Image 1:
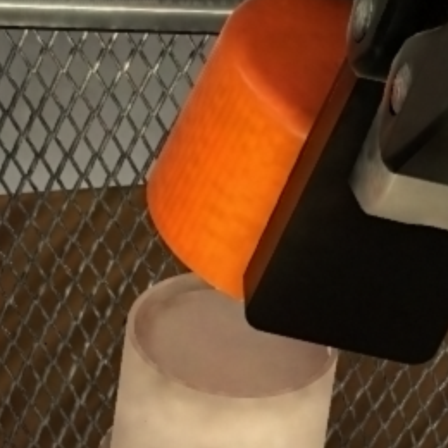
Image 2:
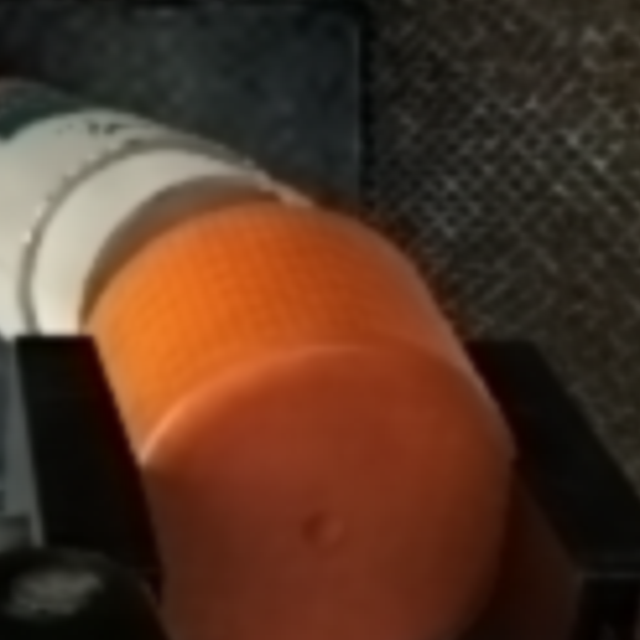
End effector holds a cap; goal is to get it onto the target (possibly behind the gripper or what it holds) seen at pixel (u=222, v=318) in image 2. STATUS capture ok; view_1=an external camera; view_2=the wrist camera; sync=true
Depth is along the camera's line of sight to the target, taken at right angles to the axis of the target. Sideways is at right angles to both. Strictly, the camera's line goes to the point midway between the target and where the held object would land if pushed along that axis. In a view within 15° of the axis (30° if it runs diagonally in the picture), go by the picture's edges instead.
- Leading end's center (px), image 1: (263, 228)
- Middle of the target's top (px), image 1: (232, 332)
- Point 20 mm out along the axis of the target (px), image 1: (252, 186)
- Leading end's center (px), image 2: (258, 372)
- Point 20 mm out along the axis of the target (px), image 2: (297, 360)
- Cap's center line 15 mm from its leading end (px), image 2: (295, 464)
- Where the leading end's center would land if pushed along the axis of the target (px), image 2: (203, 338)
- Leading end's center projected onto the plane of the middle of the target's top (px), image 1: (248, 341)
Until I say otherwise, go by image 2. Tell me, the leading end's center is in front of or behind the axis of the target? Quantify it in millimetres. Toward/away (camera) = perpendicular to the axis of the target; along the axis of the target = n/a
0.5 mm in front
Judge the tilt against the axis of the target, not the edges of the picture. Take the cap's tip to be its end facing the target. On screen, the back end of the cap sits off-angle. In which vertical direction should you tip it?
Up
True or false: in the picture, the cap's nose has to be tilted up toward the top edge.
False
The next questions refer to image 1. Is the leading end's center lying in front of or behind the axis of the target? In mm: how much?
1.3 mm in front
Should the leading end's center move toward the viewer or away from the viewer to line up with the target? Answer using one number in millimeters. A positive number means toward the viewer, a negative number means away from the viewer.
-1.3
